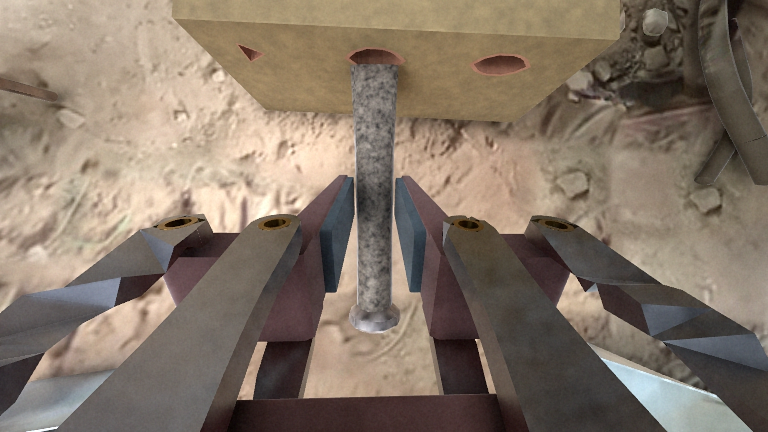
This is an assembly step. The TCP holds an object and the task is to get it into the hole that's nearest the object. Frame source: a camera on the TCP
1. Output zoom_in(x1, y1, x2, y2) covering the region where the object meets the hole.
zoom_in(240, 0, 460, 220)
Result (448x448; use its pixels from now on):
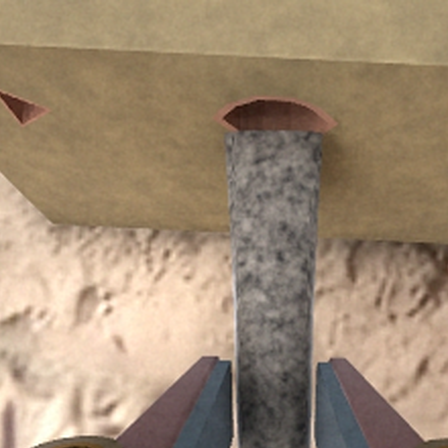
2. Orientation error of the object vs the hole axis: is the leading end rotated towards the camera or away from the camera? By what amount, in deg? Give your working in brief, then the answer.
If it were straight, the object would be seen about 53° from end-on
It's seen about 58° from end-on
Its back end leans 58 - 53 = 5° away from the camera, so its leading end points towards the camera
Final answer: towards, 5°
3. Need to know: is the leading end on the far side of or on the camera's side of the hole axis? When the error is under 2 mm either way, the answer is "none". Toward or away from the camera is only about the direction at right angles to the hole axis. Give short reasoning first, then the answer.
Leading end at (273, 132), hole at (275, 120)
Gap along the axis ≈ 3.1 mm
Pushed straight in, it lands at (274, 120)
Its miss has a component of 0.3 px towards the camera
Scale that way ≈ 3.05 px/mm
Offset = 0.3 / 3.05 = 0.1 mm
Final answer: none
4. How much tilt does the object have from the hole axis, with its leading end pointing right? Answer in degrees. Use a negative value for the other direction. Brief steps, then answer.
Leading end at (273, 132)
50 mm back along its center line: (273, 340)
If it were straight, that would be at (262, 335)
The difference has a component of 12.1 px right
At about 4.14 px/mm, that's 12.1 / 4.14 = 2.9 mm
Its back end leans asin(2.9 / 50) = 3° that way, so its leading end points left
Final answer: -3
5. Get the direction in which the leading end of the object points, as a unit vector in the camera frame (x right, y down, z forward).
[0.00, -1.00, -0.04]
